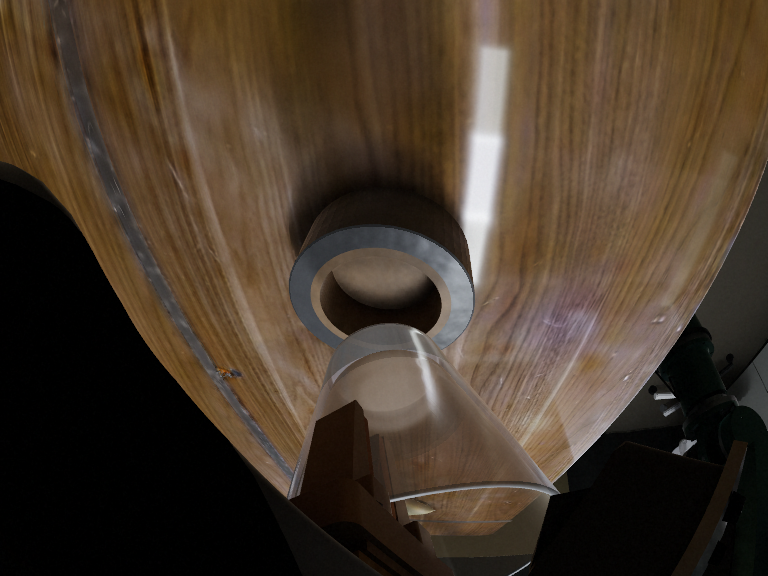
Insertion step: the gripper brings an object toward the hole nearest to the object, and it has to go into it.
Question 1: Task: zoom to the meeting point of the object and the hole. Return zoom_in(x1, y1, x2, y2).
zoom_in(160, 170, 540, 550)
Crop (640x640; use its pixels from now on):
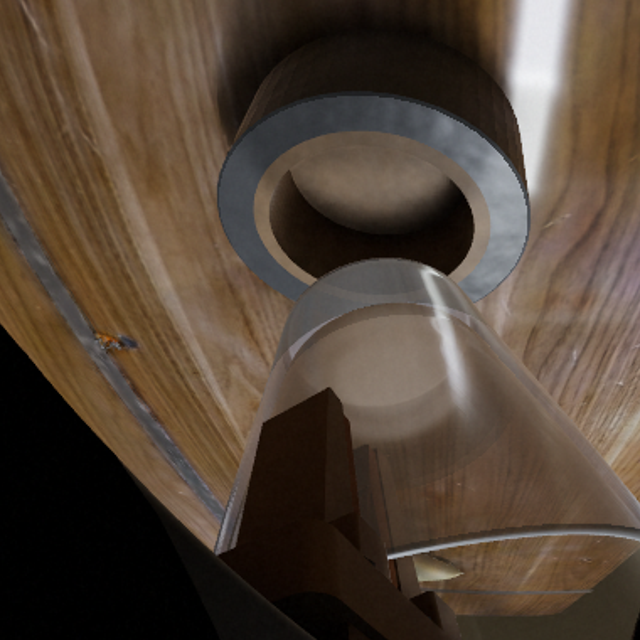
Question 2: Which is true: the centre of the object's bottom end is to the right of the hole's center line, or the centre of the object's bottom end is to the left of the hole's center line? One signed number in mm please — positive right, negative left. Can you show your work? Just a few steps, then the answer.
Leading end at x=379, y=339, hole at x=370, y=228
Gap along the axis ≈ 40.0 mm
Pushed straight in, it lands at x=391, y=245
Its miss has a component of 23.0 px right
Scale that way ≈ 2.9 px/mm
Offset = 23.0 / 2.9 = 7.9 mm
Final answer: 7.9
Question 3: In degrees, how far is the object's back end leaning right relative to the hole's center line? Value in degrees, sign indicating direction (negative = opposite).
10
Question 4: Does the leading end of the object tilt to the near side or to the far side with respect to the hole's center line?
far side
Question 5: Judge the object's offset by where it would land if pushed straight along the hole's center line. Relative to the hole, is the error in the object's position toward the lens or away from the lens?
Away from the lens
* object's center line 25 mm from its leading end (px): x=390, y=393
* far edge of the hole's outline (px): x=362, y=293
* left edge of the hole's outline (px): x=268, y=214
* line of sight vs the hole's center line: 45 deg
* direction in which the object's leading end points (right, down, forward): [-0.11, -0.40, 0.91]
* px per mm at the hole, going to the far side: 2.1
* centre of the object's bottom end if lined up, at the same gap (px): x=355, y=323
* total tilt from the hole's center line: 22 deg
